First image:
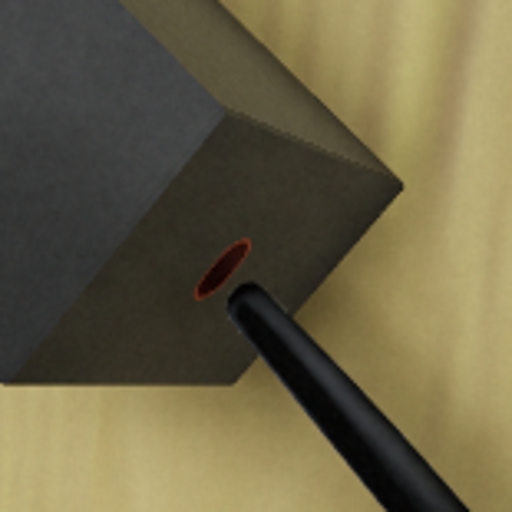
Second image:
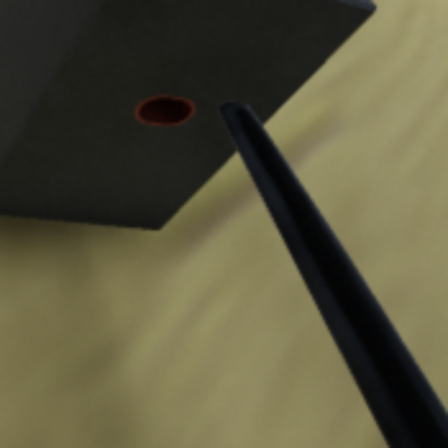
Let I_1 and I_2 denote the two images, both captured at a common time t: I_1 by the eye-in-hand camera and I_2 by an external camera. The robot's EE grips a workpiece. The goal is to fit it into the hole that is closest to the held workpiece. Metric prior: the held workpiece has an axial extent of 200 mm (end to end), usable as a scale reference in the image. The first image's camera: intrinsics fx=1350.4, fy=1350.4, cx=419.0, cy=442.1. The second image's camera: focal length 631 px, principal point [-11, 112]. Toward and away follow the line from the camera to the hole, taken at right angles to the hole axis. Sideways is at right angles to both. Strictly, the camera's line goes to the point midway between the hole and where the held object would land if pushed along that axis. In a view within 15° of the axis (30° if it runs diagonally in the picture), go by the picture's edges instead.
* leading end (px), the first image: [235, 290]
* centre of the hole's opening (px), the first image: [222, 269]
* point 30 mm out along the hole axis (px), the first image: [420, 476]
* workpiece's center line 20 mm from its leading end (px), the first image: [364, 443]
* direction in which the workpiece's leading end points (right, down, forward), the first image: [-0.63, -0.74, 0.22]
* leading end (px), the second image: [231, 104]
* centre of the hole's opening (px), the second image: [165, 111]
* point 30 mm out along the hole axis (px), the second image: [272, 341]
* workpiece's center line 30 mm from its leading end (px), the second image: [377, 362]
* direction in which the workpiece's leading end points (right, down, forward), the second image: [-0.12, -0.70, 0.71]
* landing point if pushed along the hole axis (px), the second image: [212, 70]
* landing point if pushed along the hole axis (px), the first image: [197, 250]

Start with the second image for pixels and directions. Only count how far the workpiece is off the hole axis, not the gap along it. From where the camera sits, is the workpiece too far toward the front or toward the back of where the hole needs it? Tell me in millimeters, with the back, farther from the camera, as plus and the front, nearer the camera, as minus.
-3 mm

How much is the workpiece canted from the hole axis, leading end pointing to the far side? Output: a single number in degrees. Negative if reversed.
3

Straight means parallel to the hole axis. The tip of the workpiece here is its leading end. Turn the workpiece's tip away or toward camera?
toward

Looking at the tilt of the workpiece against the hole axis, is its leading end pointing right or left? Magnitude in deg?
0°
